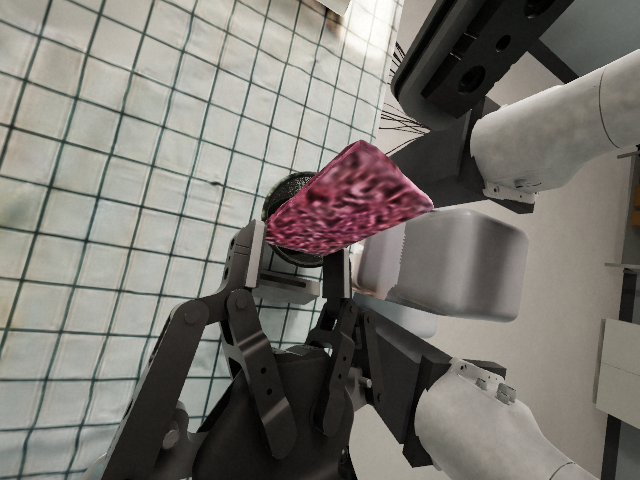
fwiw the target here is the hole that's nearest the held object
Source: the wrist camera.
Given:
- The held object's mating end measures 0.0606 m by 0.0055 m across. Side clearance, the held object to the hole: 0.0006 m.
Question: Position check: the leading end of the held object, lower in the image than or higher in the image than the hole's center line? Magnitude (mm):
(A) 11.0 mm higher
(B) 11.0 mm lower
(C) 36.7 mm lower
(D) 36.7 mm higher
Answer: B
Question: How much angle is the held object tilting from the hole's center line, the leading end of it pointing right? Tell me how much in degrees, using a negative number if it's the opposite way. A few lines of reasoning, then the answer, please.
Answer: Leading end at (291, 247)
50 mm back along its center line: (338, 218)
If it were straight, that would be at (326, 204)
The difference has a component of 13.7 px right
At about 1.63 px/mm, that's 13.7 / 1.63 = 8.4 mm
Its rear end leans asin(8.4 / 50) = 10° that way, so its leading end points left
Answer: -10
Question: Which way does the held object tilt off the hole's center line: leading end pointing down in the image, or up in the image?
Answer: up
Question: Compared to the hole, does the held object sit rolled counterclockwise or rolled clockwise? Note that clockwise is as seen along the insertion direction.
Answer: counterclockwise
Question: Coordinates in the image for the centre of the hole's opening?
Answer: (281, 280)
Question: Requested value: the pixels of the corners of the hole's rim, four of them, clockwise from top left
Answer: (254, 271), (305, 282), (305, 288), (253, 277)
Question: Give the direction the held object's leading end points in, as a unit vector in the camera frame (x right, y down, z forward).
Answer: [-0.63, 0.34, 0.70]
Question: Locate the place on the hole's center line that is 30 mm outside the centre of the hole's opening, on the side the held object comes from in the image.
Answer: (291, 270)
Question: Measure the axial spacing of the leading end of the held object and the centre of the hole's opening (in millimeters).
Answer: 86.4 mm
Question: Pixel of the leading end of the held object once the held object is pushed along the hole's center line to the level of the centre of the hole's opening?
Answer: (259, 285)
